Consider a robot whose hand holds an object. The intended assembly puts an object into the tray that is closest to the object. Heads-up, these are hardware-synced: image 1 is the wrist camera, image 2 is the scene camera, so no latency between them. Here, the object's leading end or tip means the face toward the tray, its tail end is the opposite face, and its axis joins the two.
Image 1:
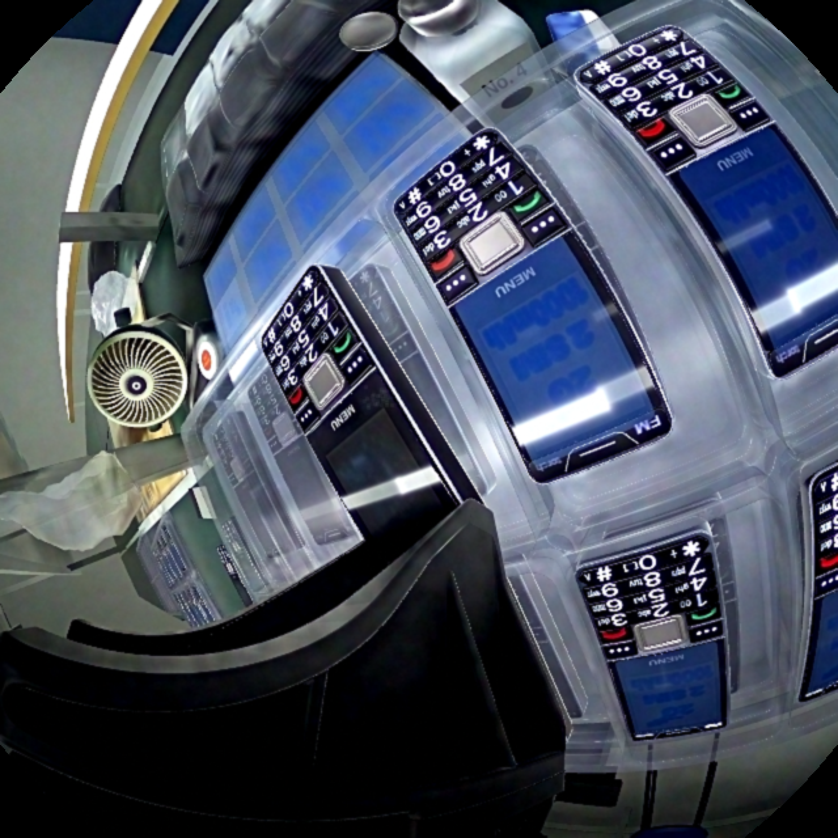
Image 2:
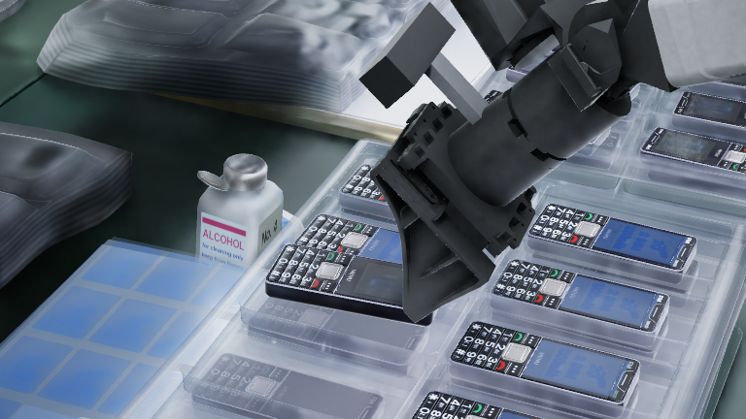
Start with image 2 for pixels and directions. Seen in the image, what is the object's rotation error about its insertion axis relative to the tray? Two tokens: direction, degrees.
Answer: anticlockwise 6
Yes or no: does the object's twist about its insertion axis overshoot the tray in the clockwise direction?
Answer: No
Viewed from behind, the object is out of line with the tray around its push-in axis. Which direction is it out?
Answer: Counterclockwise
